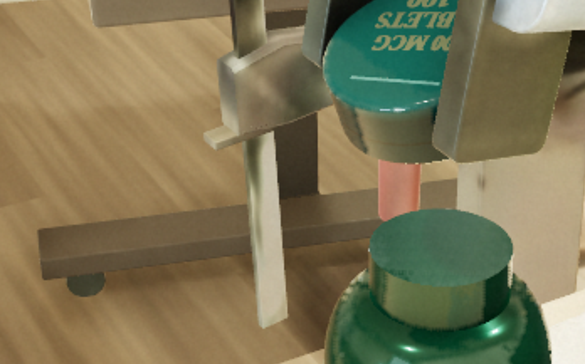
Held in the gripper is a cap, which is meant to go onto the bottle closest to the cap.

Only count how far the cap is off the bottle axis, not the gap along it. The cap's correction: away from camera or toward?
Away from the camera.

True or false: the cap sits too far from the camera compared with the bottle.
False

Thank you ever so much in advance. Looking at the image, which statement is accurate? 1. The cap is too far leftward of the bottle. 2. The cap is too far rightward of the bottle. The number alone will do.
1

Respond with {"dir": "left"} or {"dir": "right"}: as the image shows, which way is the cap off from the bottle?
{"dir": "left"}

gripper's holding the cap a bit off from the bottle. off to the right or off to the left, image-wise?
to the left

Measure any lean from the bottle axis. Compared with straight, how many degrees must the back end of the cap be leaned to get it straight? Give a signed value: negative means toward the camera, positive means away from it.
+12°

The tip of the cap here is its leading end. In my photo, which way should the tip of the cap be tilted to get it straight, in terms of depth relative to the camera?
Toward the camera

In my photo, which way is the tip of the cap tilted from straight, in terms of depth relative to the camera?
Away from the camera

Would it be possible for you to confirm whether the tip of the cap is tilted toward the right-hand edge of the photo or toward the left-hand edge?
It is tilted toward the right-hand edge.

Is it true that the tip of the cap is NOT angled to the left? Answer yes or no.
yes

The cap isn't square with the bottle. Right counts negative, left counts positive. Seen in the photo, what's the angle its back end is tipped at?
16°
